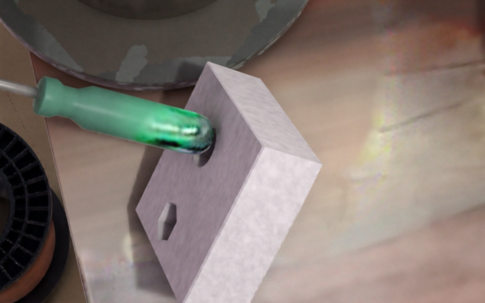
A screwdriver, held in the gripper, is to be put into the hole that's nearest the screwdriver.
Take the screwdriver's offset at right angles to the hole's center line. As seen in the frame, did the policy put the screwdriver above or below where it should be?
Above
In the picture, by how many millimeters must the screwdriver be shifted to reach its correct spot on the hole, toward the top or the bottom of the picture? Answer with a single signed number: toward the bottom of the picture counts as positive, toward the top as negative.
+3.1 mm
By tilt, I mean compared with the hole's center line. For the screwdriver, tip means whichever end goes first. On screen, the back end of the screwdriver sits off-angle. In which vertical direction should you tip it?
Up
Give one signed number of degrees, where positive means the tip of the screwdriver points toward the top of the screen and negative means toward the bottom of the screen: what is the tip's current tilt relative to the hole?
3
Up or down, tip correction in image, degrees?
Down 3°
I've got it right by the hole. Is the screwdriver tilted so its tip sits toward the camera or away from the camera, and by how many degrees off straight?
Tip toward the camera, 4°
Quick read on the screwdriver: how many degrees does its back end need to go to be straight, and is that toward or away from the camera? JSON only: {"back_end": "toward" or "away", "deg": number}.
{"back_end": "toward", "deg": 4}
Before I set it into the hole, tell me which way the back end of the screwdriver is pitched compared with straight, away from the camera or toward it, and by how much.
Away from the camera by 4°
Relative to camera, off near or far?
Near
